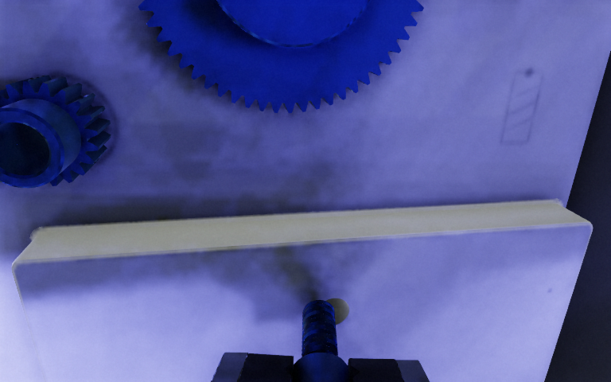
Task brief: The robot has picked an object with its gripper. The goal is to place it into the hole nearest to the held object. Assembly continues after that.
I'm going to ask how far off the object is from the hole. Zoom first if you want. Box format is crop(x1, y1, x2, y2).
crop(230, 232, 380, 382)
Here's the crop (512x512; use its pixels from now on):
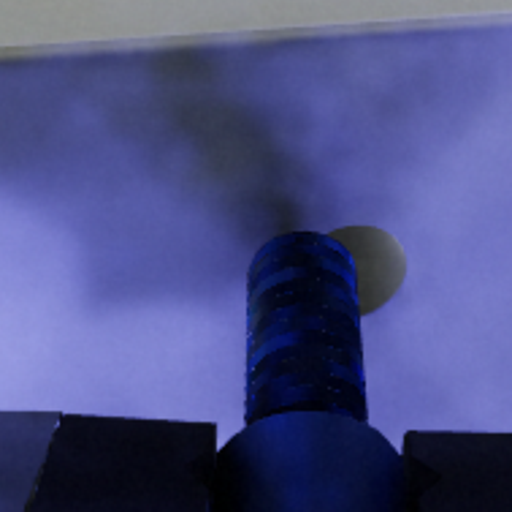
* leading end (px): (301, 269)
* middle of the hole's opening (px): (351, 273)
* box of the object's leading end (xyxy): [247, 225, 356, 312]
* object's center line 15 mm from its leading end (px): (304, 422)
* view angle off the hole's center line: 41°
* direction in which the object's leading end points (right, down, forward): [0.02, -0.40, 0.91]
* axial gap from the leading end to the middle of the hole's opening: 3.6 mm
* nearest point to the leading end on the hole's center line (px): (362, 303)
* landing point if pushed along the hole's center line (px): (293, 239)
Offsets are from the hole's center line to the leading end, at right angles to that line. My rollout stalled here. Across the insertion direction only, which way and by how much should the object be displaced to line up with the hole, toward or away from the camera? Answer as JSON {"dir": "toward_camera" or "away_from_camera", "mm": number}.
{"dir": "away_from_camera", "mm": 5.1}
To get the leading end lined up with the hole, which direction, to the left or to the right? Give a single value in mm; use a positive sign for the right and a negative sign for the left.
3.6
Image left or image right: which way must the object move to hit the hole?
Image right
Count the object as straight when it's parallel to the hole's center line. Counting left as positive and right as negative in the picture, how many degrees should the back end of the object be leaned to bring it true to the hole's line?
-11°
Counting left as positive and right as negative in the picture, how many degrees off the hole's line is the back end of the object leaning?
11°
